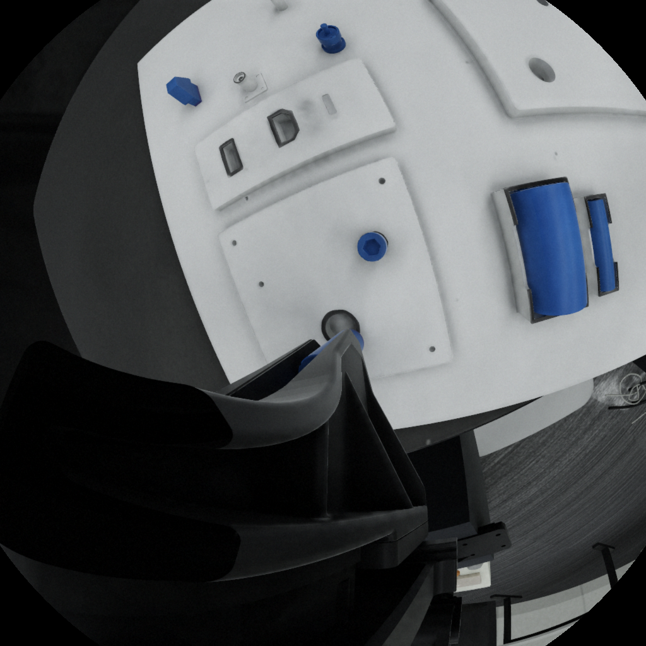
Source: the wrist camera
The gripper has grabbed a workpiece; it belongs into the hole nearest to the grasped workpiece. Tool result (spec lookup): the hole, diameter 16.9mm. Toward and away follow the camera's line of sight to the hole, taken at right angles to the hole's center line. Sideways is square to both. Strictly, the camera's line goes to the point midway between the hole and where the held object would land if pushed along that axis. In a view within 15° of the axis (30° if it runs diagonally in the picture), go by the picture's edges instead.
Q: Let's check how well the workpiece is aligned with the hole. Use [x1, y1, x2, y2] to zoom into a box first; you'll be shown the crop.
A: [300, 290, 400, 390]
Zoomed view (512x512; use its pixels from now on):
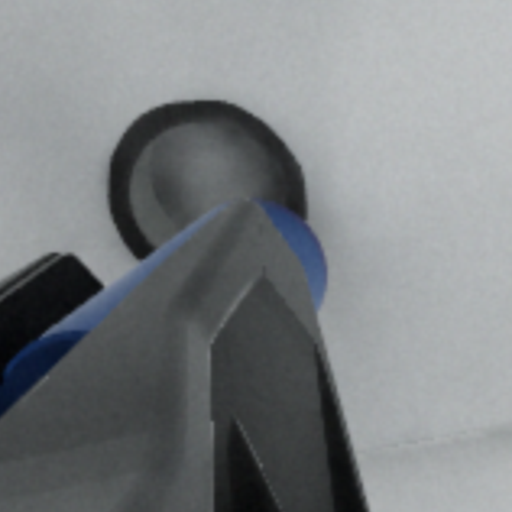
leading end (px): [254, 271]
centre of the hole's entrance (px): [206, 198]
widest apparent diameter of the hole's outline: 160 px
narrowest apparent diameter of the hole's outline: 146 px
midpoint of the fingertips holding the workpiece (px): [163, 259]
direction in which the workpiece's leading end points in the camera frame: [0.35, -0.17, 0.92]
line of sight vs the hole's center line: 24 degrees
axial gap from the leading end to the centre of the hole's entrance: 2.8 mm
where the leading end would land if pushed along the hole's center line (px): [259, 261]

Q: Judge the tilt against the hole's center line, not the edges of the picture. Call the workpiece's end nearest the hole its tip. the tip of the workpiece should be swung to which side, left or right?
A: left

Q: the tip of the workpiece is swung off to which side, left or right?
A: right

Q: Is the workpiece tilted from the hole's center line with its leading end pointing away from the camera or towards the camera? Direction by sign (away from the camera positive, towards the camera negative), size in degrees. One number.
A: 6

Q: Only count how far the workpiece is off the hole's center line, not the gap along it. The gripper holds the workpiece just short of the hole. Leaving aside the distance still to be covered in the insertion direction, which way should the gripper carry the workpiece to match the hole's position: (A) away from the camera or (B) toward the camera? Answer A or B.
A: B

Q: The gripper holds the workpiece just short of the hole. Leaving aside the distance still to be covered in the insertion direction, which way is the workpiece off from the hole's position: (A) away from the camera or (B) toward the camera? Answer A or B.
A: A
